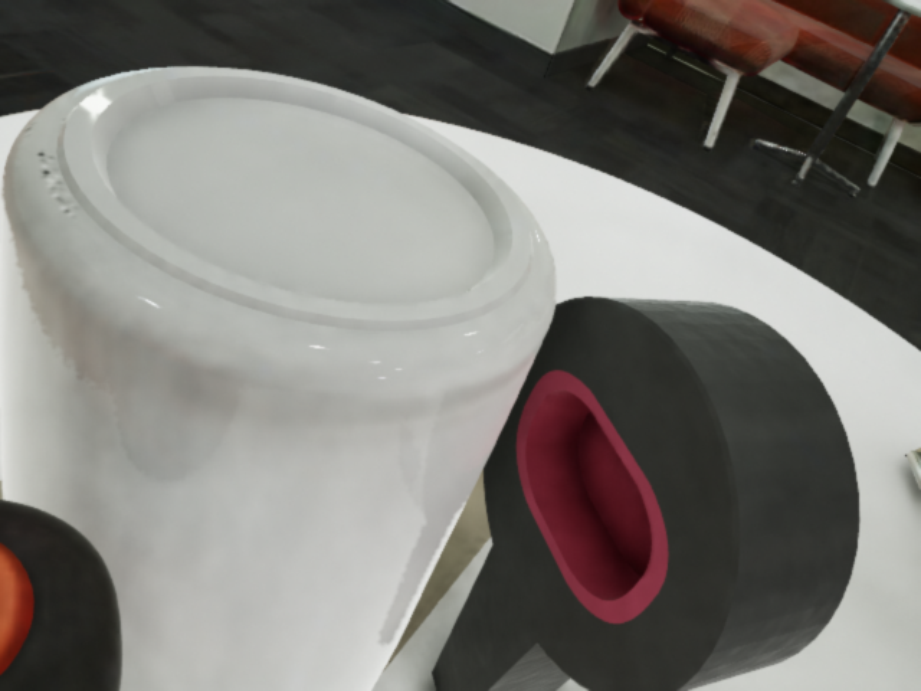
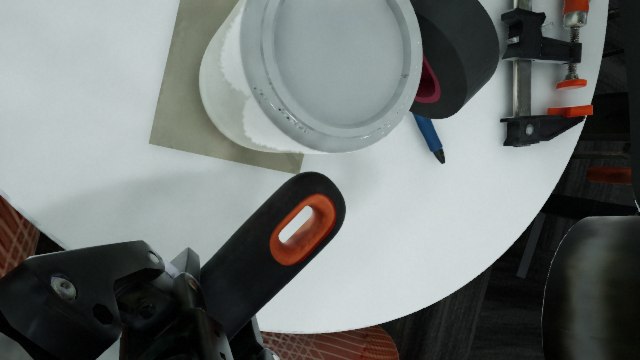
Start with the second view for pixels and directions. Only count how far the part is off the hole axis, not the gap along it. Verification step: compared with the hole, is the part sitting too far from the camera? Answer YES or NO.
NO
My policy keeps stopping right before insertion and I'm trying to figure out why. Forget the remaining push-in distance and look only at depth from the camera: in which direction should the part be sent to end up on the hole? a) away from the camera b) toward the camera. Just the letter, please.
a
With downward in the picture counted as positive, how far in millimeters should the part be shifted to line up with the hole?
-18.6 mm
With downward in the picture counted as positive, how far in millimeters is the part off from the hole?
+18.6 mm
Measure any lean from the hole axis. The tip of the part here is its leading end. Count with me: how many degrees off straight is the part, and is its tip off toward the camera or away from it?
4 degrees, toward the camera.
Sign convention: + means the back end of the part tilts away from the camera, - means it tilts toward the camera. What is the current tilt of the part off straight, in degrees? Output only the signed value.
+4
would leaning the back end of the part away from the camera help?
no
